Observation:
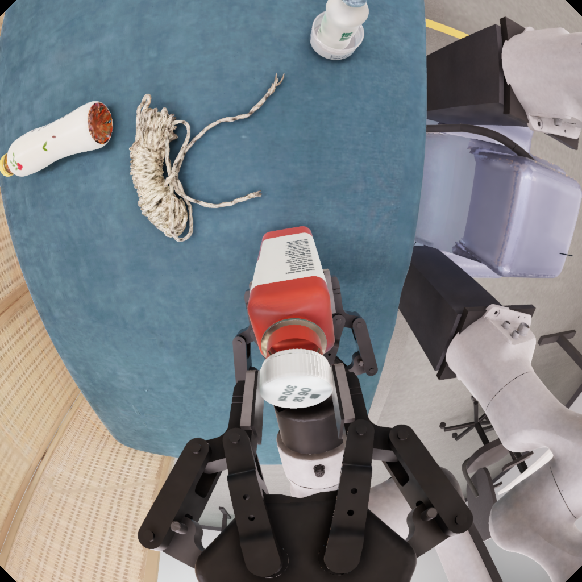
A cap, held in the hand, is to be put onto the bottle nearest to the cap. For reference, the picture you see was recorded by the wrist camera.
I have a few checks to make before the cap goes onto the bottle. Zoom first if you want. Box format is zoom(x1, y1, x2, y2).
zoom(210, 280, 350, 420)
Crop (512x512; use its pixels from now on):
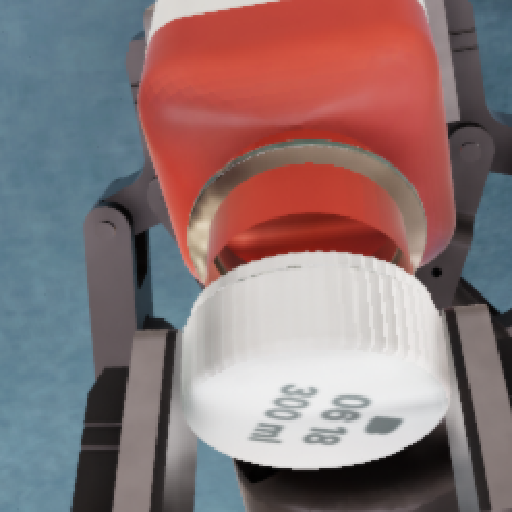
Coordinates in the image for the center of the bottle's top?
(307, 242)
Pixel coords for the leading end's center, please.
(312, 322)
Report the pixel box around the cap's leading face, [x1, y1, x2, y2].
[189, 249, 434, 381]
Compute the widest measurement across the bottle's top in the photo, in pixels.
241 px
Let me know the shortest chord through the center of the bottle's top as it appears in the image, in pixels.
182 px
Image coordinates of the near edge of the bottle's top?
(302, 143)
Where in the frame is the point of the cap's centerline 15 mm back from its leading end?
(316, 404)
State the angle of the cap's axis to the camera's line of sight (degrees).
58 degrees
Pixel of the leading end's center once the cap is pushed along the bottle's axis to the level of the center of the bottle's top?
(307, 233)
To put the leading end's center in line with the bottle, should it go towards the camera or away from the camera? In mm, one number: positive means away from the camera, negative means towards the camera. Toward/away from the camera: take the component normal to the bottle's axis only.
+2.1
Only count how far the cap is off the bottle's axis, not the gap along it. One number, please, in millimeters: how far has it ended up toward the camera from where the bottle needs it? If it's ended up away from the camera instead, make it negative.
+2.1 mm
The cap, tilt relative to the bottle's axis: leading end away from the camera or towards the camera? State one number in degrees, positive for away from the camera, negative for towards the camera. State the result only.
-12
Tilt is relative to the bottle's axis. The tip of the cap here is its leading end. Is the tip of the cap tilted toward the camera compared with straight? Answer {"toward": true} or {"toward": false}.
{"toward": true}
